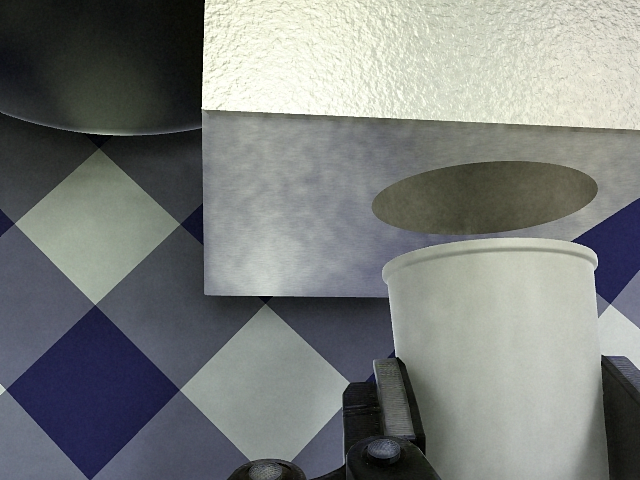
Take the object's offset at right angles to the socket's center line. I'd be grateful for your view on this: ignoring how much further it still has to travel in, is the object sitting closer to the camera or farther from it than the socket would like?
farther
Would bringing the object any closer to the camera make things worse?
No
